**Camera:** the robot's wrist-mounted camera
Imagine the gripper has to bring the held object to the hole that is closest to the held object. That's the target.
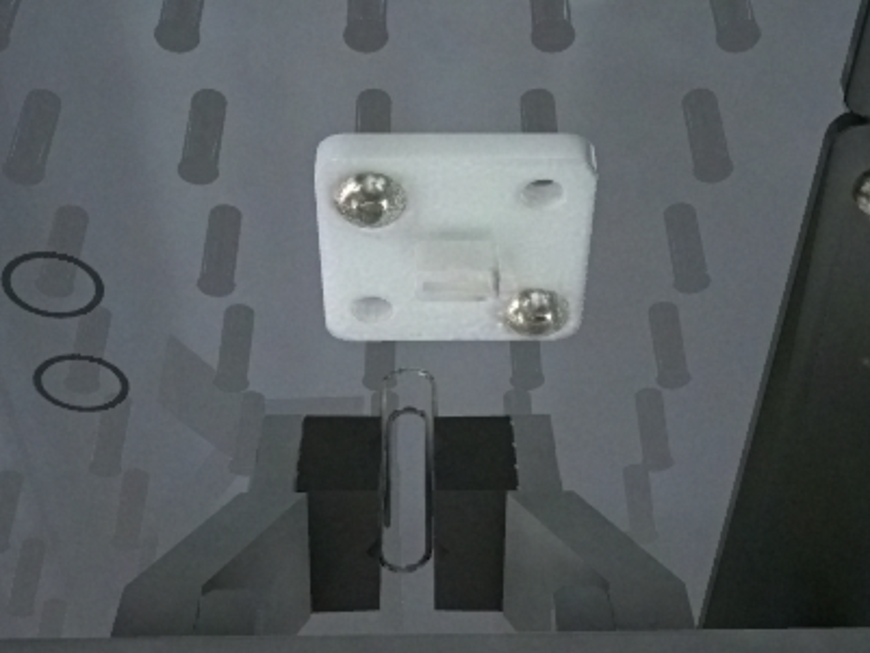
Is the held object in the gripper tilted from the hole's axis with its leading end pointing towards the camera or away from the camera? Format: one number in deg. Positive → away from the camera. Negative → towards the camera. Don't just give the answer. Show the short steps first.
Leading end at [408, 367]
30 mm back along its center line: [407, 541]
If it were straight, that would be at [407, 565]
The difference has a component of 21.3 px towards the camera
At about 4.42 px/mm, that's 21.3 / 4.42 = 4.8 mm
Its rear end leans asin(4.8 / 30) = 9° that way, so its leading end points away from the camera
Answer: +9

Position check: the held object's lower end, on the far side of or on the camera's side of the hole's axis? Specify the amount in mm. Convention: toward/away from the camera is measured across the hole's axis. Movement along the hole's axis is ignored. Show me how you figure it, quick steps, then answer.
Leading end at [408, 367], hole at [457, 287]
Gap along the axis ≈ 16.3 mm
Pushed straight in, it lands at [409, 277]
Its miss has a component of 10.0 px towards the camera
Scale that way ≈ 4.55 px/mm
Offset = 10.0 / 4.55 = 2.2 mm
Answer: 2.2 mm to the camera's side

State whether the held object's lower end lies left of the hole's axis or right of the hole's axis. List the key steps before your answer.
Leading end at [408, 367], hole at [457, 287]
Gap along the axis ≈ 16.3 mm
Pushed straight in, it lands at [409, 277]
Its miss has a component of 47.3 px left
Scale that way ≈ 6.89 px/mm
Offset = 47.3 / 6.89 = 6.9 mm
Answer: Left

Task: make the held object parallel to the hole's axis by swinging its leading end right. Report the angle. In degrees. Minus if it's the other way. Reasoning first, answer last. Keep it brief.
Leading end at [408, 367]
30 mm back along its center line: [407, 541]
If it were straight, that would be at [407, 565]
The difference has a component of 1.4 px right
At about 8.34 px/mm, that's 1.4 / 8.34 = 0.2 mm
Its rear end leans asin(0.2 / 30) = 0° that way
Answer: 0

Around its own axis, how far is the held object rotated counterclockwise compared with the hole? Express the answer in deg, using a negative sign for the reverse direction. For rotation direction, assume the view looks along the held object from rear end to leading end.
0
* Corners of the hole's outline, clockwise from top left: [423, 282], [490, 281], [490, 292], [423, 292]
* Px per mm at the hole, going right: 6.9
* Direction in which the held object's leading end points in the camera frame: [-0.04, -0.56, 0.82]
